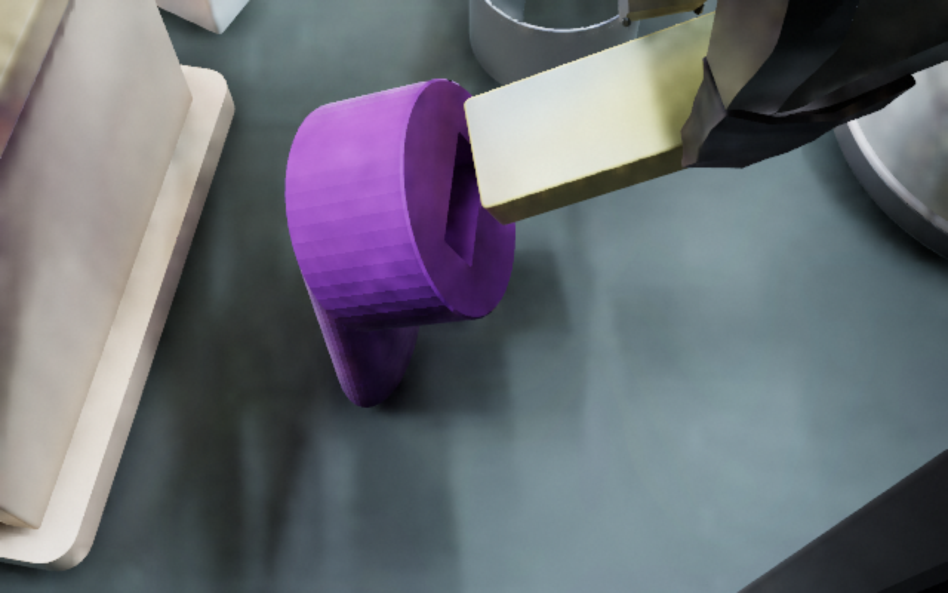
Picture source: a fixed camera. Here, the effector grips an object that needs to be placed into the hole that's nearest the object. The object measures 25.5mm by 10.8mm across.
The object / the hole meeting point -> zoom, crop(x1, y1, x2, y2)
crop(330, 0, 780, 450)
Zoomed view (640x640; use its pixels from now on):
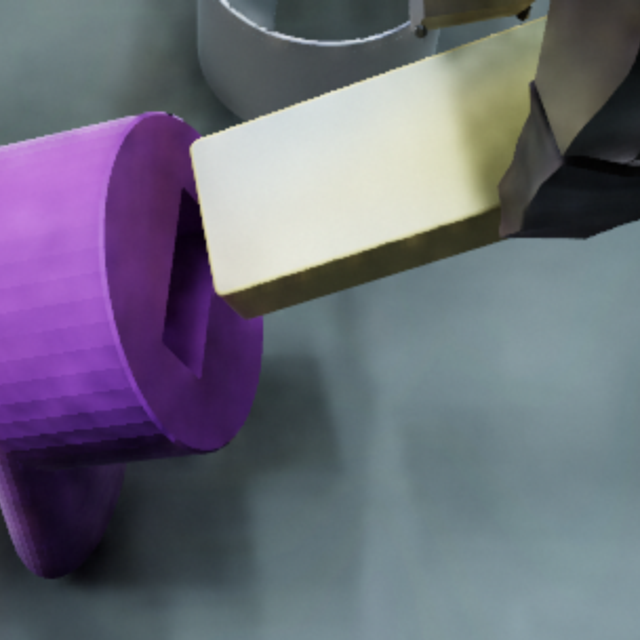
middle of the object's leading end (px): (214, 232)
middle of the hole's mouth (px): (191, 282)
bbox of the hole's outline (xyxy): [161, 185, 218, 380]
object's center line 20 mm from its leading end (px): (343, 189)
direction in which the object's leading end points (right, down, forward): [-0.92, 0.27, 0.30]
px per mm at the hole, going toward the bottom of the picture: 6.6
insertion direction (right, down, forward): [-0.89, 0.11, 0.45]
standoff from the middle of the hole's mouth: 7.0 mm
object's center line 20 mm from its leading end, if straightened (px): (341, 209)
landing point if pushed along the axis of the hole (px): (172, 240)
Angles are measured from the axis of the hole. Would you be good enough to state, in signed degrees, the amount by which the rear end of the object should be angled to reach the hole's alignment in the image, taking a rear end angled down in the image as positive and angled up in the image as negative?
+8°
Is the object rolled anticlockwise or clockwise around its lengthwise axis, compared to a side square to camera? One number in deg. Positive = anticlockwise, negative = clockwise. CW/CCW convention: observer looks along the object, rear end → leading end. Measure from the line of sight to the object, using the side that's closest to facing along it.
-29
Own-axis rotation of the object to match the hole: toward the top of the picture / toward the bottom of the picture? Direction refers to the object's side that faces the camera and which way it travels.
up
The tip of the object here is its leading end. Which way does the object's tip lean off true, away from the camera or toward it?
Toward
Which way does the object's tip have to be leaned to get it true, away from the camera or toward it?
Away
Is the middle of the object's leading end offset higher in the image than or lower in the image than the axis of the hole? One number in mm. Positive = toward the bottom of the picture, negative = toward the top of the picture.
-6.7
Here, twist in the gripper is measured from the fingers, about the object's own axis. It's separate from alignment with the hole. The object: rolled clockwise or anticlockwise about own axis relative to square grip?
anticlockwise
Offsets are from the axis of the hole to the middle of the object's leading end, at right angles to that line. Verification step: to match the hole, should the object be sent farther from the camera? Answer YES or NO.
YES
